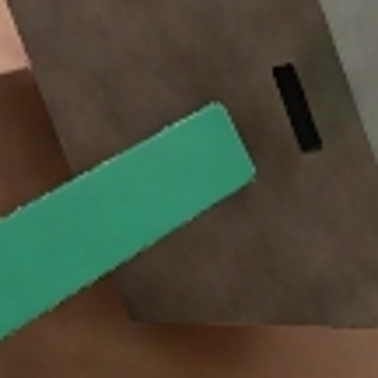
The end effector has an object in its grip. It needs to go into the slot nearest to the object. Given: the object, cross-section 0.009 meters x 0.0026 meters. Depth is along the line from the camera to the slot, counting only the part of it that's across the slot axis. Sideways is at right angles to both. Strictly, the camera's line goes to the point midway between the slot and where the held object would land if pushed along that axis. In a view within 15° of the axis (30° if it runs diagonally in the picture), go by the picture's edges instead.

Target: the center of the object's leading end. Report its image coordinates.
[238, 138]
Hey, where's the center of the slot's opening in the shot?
[297, 108]
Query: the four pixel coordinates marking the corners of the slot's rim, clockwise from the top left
[270, 67], [293, 62], [324, 150], [301, 153]
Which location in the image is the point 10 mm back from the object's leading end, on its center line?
[149, 190]
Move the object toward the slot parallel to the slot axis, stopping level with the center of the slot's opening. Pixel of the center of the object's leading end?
[284, 114]
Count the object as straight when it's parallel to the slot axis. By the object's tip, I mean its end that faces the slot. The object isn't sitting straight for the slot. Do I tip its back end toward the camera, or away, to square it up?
Toward
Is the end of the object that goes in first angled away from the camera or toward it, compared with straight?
toward
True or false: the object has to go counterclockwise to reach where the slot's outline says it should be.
False.
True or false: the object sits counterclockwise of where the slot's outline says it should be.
True.
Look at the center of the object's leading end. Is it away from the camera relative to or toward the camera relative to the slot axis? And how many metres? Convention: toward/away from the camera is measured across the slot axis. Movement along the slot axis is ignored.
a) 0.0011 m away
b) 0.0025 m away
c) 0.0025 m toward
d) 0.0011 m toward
b
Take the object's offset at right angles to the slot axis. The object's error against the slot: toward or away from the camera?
Away
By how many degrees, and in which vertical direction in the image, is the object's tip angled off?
4° up
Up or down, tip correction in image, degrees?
Down 4°
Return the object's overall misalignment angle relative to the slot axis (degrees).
11
